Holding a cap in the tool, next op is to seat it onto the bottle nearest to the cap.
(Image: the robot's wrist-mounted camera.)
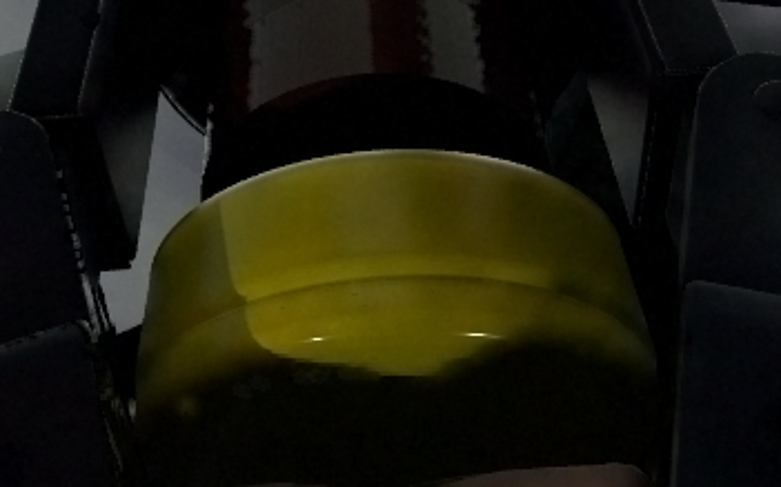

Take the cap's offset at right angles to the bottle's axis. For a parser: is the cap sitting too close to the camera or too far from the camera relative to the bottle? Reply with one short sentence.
It is too close to the camera.
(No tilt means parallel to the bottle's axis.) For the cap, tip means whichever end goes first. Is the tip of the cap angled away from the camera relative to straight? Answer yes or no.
no
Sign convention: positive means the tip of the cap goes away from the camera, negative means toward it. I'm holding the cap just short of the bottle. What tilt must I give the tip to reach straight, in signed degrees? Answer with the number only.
7
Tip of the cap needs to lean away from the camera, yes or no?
Yes
